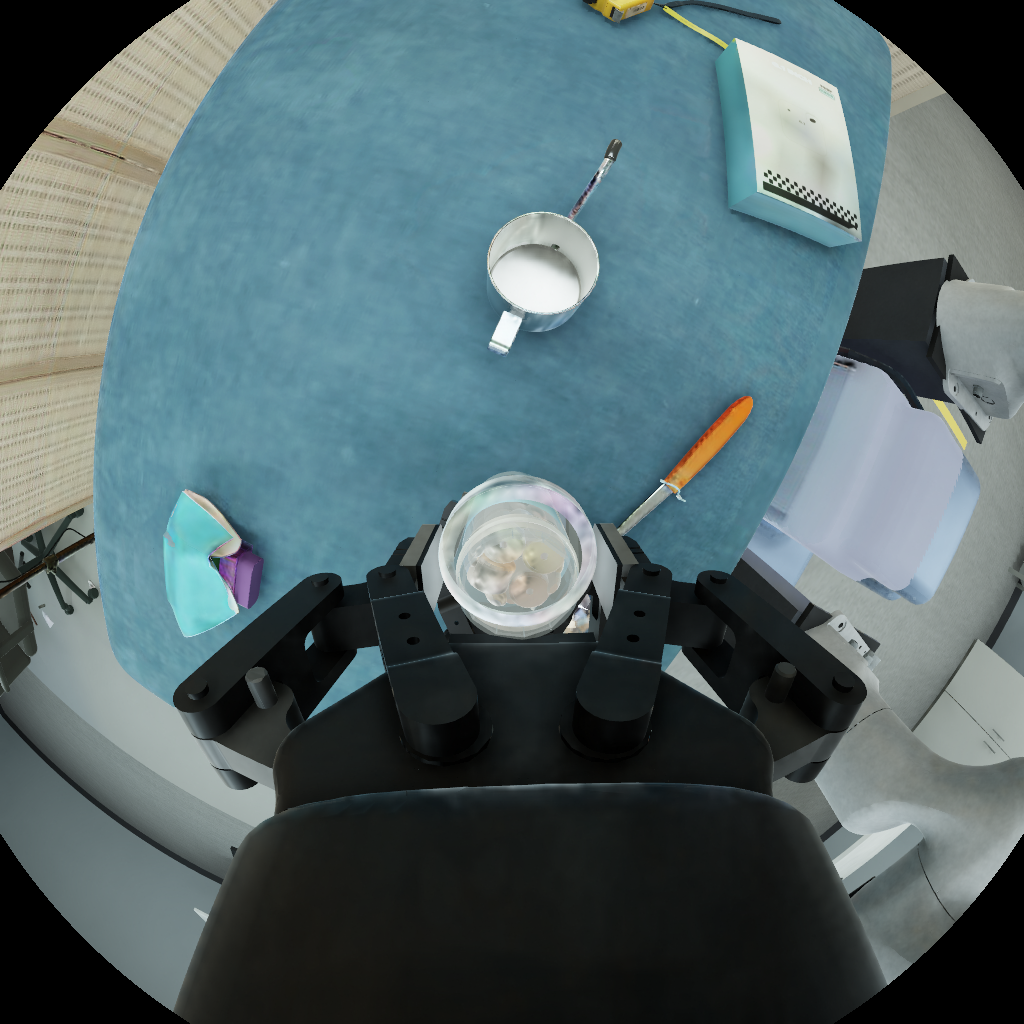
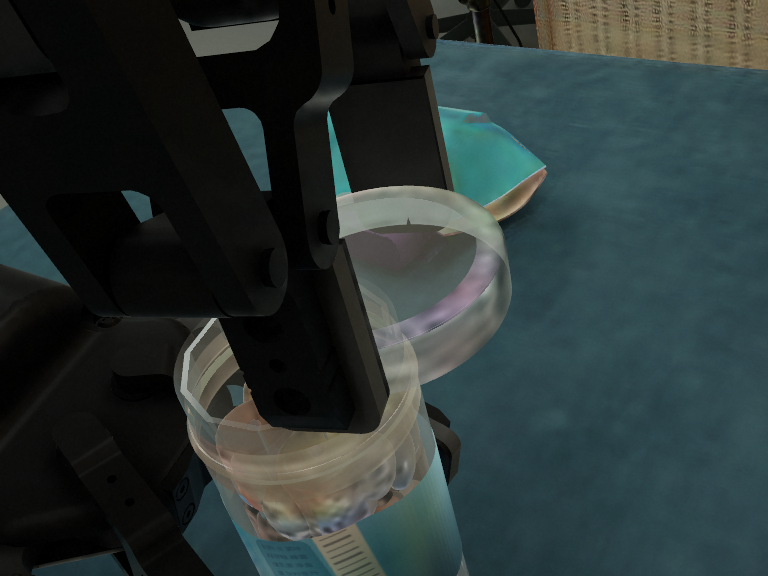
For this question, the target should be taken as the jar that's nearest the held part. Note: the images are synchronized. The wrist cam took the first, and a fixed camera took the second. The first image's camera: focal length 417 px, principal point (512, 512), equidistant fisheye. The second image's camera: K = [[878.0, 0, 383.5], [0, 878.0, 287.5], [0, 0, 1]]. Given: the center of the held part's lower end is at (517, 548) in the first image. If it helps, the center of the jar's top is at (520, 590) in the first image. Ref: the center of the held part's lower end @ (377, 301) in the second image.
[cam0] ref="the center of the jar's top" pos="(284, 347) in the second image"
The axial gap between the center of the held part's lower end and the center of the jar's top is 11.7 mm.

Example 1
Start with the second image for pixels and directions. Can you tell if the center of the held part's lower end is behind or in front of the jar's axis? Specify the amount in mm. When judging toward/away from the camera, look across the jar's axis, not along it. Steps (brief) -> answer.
The second image: leading end at (377, 301), jar at (284, 347)
The first image: leading end at (517, 548), jar at (520, 590)
Let g be the gap along the axis, d the offset away from the second image's camera, and s the offset to the right in the second image
s ≈ 21.9 mm
In the second image it looks 1.7 mm out along the axis: 0.79 g + 0.62 d - 0.04 s = 1.7
In the first image it looks 0.1 mm across the axis (right is positive): -0.9 d - 0.43 s = 0.1
Solving: g = 11.6 mm, d = -10.6 mm
Final answer: 10.6 mm in front
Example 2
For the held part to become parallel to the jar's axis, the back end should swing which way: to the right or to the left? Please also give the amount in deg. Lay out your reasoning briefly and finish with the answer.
Leading end at (377, 301)
10 mm back along its center line: (366, 263)
If it were straight, that would be at (365, 263)
The difference has a component of 0.4 px to the right
At about 5.0 px/mm, that's 0.4 / 5.0 = 0.1 mm
Its back end leans asin(0.1 / 10) = 1° that way, so its leading end points to the left
Final answer: 1° left
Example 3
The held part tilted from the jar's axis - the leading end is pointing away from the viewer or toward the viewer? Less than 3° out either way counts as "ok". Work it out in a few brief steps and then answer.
If it were straight, the held part would be seen about 53° from end-on
It's seen about 53° from end-on
Its back end leans 53 - 53 = 0°
Final answer: ok
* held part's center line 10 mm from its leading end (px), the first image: (518, 560)
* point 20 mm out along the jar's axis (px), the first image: (522, 616)
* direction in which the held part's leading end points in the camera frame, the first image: [-0.01, -0.32, 0.95]
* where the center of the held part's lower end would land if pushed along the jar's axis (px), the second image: (389, 343)
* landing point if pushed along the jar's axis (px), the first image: (516, 536)
